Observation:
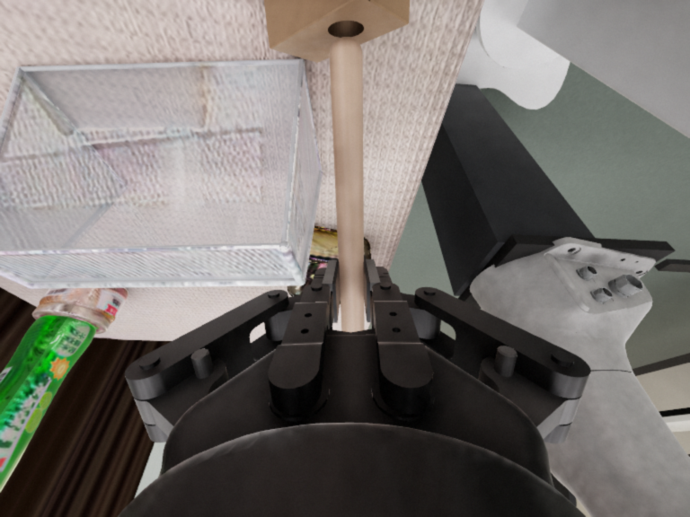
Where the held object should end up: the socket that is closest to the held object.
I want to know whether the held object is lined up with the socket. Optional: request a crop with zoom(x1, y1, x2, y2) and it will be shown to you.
zoom(250, 0, 450, 200)
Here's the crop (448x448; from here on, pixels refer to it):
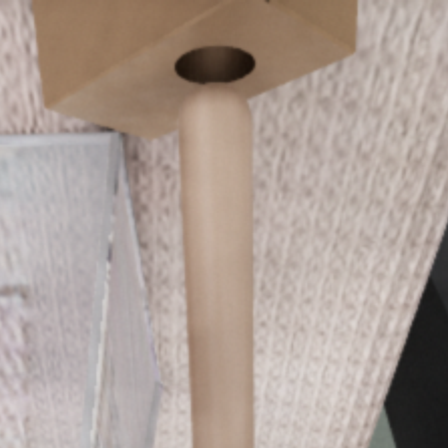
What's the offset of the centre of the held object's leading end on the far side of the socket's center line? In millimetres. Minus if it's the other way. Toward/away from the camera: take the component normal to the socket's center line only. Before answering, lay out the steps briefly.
Leading end at (214, 91), socket at (214, 66)
Gap along the axis ≈ 4.8 mm
Pushed straight in, it lands at (213, 61)
Its miss has a component of 5.0 px to the near side
Scale that way ≈ 2.37 px/mm
Offset = 5.0 / 2.37 = 2.1 mm
So: -2.1
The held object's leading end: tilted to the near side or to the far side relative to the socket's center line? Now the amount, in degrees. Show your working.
If it were straight, the held object would be seen about 71° from end-on
It's seen about 69° from end-on
Its tail end leans 71 - 69 = 2° to the near side, so its leading end points to the far side
So: far side, 2°
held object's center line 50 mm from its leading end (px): (221, 354)
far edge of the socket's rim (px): (215, 84)
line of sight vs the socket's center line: 69°
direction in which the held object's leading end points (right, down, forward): [-0.03, -0.94, -0.33]
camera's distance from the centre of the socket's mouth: 15.8 cm
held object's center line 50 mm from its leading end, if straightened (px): (221, 354)
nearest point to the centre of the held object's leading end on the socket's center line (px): (215, 95)
